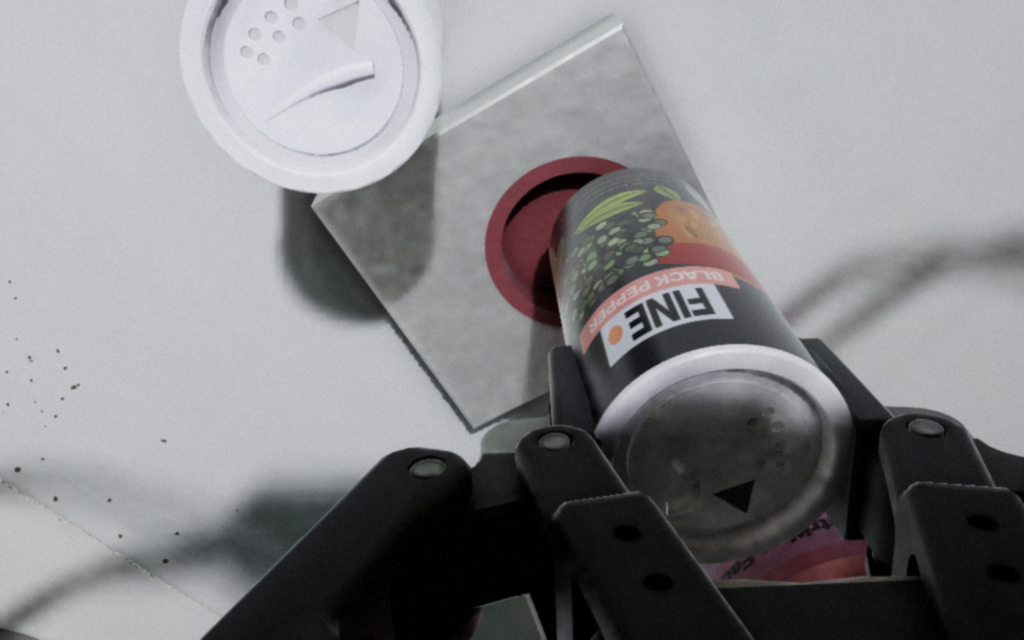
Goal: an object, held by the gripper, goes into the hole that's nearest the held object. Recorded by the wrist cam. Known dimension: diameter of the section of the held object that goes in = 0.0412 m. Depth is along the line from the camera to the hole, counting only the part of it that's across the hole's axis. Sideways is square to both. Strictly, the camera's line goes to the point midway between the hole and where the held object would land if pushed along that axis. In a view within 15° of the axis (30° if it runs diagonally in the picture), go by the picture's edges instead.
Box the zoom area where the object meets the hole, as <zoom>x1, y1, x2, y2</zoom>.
<zoom>510, 0, 1010, 500</zoom>
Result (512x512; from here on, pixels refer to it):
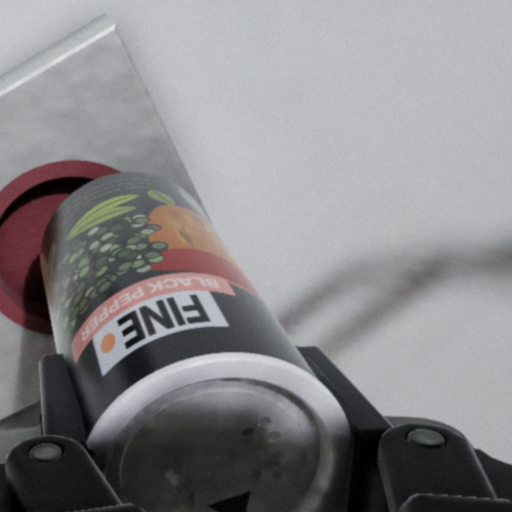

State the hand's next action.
Shift the object 13 mm left and 4 mm away from the camera. Then slide it straight in.

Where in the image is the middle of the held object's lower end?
x=124, y=253

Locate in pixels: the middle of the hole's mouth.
x=69, y=252

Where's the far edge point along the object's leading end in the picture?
x=148, y=323

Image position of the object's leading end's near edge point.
x=99, y=177

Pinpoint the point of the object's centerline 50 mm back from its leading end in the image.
x=166, y=356

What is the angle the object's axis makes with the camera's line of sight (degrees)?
25.2°

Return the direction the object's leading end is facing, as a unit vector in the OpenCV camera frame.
[-0.04, -0.47, 0.88]

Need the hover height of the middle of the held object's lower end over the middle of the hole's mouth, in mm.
20 mm

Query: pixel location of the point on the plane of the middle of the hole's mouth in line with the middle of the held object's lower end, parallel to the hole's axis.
x=111, y=223
